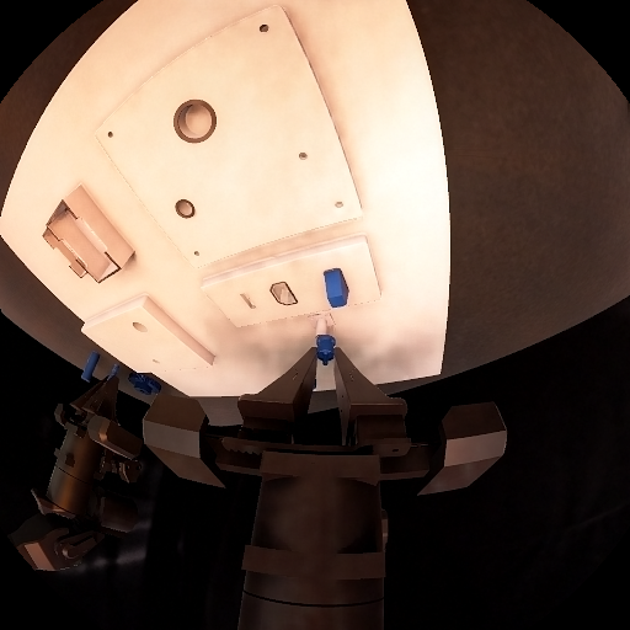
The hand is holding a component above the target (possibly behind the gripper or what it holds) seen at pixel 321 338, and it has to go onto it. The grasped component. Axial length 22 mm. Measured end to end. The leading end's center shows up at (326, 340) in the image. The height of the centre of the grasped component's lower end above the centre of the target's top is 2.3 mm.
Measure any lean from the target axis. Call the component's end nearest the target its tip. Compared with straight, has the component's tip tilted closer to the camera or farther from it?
Farther from the camera.
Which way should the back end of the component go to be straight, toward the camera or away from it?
Away from the camera, by 8°.
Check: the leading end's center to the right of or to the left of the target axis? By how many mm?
Right, 4 mm
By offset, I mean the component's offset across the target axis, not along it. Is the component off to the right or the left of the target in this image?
The right
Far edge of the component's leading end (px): (325, 346)
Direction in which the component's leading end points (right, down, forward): [0.06, -0.69, 0.72]
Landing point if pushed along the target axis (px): (326, 338)
